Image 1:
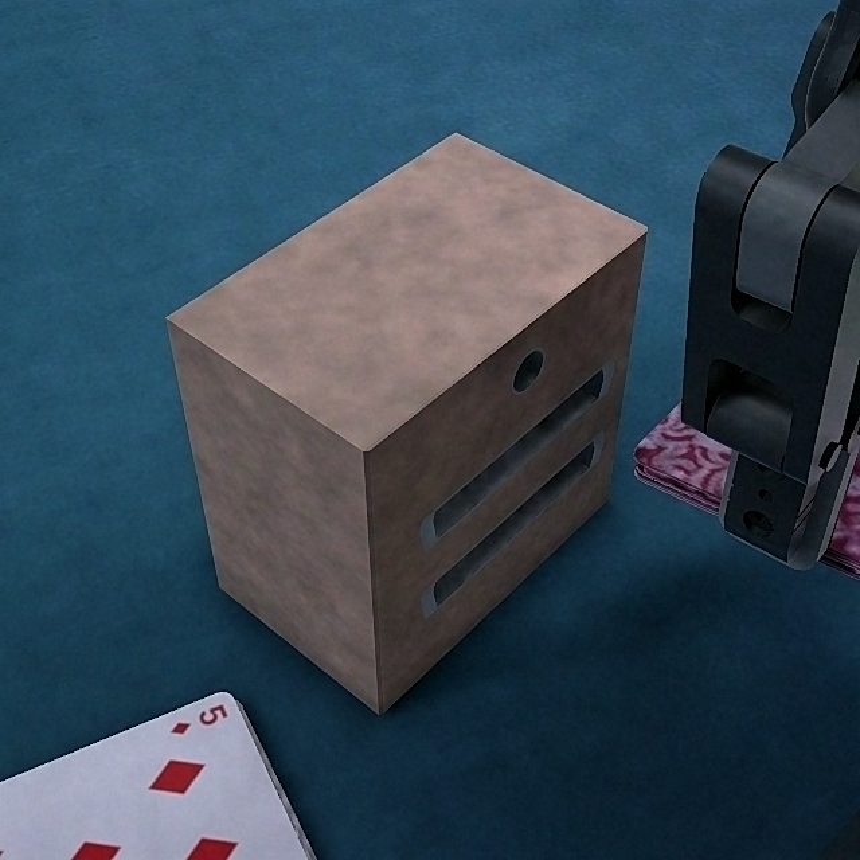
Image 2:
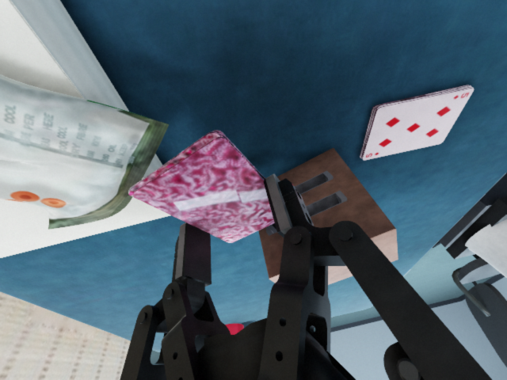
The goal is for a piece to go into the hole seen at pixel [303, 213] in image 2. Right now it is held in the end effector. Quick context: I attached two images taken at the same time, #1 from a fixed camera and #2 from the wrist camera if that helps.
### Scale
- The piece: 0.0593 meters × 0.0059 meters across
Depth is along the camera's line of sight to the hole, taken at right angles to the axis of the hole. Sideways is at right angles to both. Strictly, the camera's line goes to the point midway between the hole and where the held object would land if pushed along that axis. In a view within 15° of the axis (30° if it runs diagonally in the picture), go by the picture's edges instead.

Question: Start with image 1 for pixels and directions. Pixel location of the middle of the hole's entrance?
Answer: (522, 450)
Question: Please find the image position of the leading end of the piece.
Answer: (692, 397)
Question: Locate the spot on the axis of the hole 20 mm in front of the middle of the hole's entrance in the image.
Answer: (590, 493)
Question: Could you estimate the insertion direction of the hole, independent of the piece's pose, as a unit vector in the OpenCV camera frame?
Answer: [-0.74, -0.48, 0.46]
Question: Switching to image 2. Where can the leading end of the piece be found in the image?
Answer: (260, 226)
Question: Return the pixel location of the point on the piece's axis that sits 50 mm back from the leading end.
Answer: (219, 198)
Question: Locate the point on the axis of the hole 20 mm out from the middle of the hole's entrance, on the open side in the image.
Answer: (295, 201)
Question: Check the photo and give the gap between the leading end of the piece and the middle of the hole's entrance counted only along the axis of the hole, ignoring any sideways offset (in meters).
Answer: 0.0251 m
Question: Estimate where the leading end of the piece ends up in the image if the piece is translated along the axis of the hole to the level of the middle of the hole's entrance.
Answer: (273, 239)
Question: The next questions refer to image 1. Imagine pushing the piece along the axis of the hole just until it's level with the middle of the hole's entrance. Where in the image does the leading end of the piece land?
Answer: (606, 349)
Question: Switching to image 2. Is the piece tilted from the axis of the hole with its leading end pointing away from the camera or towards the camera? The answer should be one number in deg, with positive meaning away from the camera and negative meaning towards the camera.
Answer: 5.0
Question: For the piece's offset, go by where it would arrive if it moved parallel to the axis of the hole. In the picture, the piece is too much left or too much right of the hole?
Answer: Too much left
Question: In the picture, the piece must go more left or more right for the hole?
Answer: More right
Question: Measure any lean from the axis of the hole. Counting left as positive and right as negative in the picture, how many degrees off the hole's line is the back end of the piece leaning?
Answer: 5.0°
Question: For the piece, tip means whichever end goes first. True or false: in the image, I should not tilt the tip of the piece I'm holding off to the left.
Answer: False
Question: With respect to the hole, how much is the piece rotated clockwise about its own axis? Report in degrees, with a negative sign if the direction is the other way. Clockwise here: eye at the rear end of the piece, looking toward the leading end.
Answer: 1.3
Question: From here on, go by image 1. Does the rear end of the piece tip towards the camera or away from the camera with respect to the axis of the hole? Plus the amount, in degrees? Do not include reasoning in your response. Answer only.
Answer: towards, 2.7 degrees
